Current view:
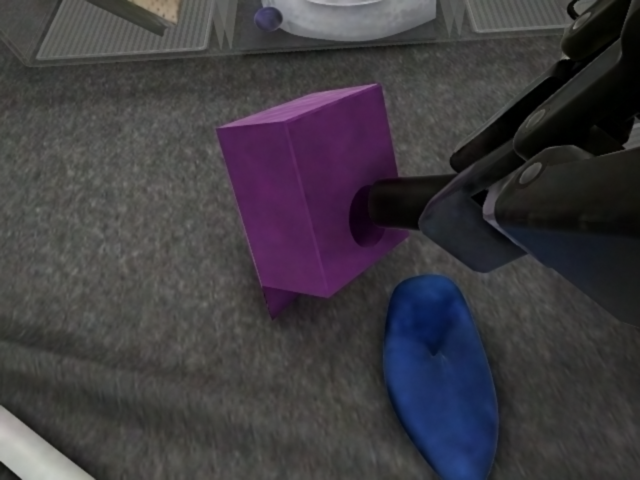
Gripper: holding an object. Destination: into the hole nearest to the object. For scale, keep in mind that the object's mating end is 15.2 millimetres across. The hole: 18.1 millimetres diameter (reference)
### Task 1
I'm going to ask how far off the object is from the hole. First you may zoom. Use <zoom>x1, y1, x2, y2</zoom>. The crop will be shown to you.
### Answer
<zoom>290, 110, 450, 270</zoom>
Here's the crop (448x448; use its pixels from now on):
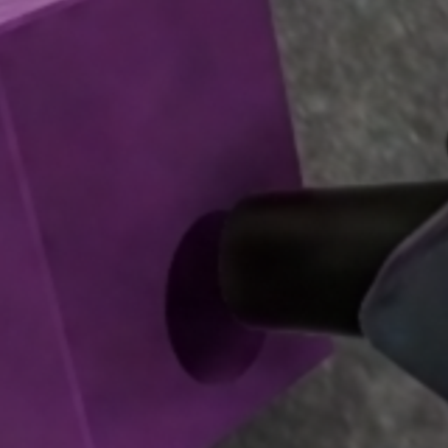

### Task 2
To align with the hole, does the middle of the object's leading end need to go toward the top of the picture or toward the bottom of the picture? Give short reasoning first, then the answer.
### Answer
Leading end at (255, 260), hole at (221, 298)
Gap along the axis ≈ 2.3 mm
Pushed straight in, it lands at (237, 259)
Its miss has a component of 39.6 px toward the top of the picture
Scale that way ≈ 9.78 px/mm
Offset = 39.6 / 9.78 = 4.0 mm
Answer: down
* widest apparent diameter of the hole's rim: 177 px
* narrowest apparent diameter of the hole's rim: 107 px
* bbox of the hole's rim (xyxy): [165, 210, 272, 386]
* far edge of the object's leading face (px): (291, 262)
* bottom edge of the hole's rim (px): (217, 387)
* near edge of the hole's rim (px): (165, 297)
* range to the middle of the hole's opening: 15.7 cm
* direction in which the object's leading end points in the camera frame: [-0.78, -0.05, 0.62]
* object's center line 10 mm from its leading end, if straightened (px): (338, 262)
